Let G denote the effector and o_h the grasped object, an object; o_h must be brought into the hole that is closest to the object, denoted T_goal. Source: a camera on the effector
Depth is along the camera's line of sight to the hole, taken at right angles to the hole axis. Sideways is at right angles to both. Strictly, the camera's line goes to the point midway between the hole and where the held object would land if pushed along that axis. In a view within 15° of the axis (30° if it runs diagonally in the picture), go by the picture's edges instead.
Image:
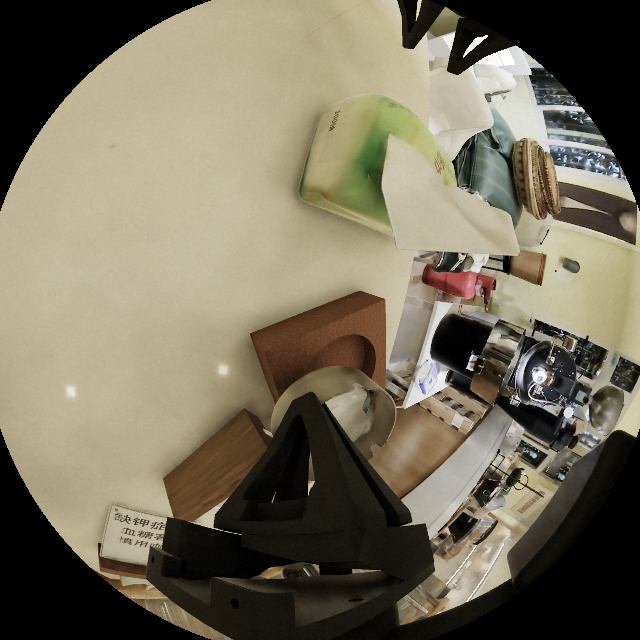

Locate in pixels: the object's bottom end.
(325, 414)
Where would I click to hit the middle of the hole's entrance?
(341, 378)
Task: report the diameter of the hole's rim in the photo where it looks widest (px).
94
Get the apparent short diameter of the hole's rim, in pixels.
61
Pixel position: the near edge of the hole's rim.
(317, 352)
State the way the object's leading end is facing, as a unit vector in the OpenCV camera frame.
[-0.39, -0.27, 0.88]
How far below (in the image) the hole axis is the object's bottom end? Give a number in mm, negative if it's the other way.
29.5
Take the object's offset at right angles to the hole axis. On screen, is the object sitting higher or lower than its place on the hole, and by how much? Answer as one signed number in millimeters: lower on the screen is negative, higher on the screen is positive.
-29.5 mm
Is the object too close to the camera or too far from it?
Too close
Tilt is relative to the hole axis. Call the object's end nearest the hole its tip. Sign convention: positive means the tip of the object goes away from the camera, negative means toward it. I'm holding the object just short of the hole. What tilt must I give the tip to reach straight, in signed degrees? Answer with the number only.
-8
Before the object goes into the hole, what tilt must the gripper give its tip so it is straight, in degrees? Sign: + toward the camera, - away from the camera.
+8°
